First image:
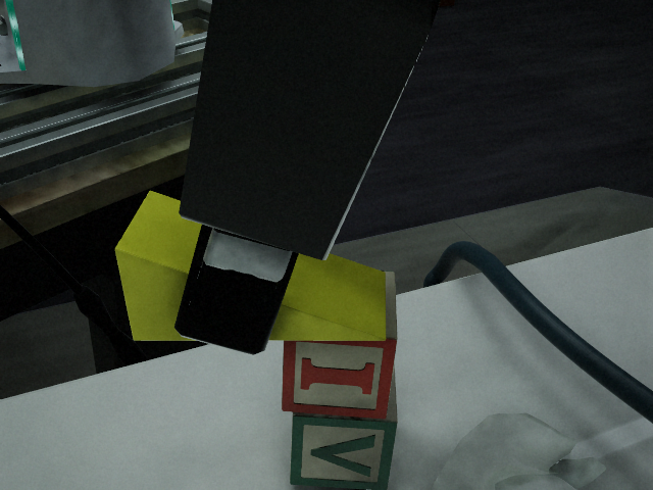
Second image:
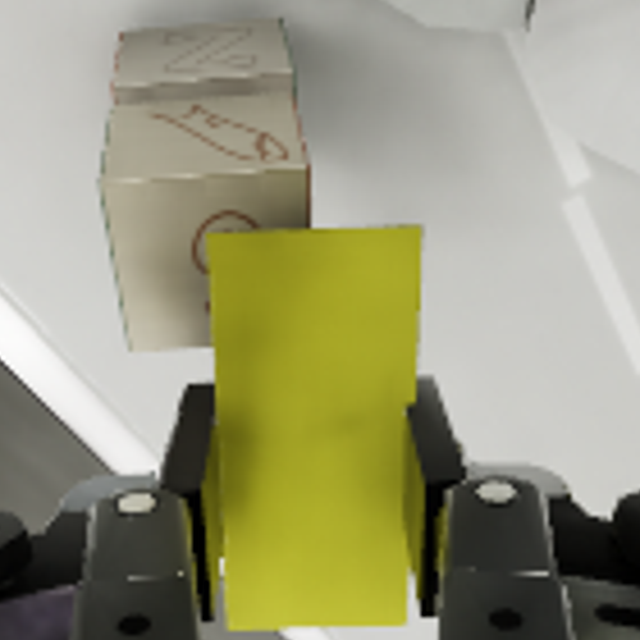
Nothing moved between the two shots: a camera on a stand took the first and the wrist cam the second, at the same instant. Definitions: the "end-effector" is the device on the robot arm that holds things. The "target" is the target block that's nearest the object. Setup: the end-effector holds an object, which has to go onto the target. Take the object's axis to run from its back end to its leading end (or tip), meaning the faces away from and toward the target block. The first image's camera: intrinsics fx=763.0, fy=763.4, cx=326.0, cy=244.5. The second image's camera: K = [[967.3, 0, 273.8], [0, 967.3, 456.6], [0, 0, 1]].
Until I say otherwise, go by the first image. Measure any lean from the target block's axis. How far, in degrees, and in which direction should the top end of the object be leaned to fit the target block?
6.3° to the right
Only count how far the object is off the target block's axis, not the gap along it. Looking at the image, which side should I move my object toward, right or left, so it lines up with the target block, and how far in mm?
Right, 20.1 mm
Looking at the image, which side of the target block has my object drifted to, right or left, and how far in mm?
Left, 20.1 mm
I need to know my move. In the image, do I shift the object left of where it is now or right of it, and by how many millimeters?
Right of it, 20.1 mm
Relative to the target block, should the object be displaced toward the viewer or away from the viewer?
Away from the viewer
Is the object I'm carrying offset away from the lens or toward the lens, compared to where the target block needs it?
It's offset toward the lens.
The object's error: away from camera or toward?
Toward the camera.
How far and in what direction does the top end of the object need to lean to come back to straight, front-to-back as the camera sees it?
3.9° toward the camera
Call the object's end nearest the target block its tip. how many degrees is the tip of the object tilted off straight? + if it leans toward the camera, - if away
+3.9°
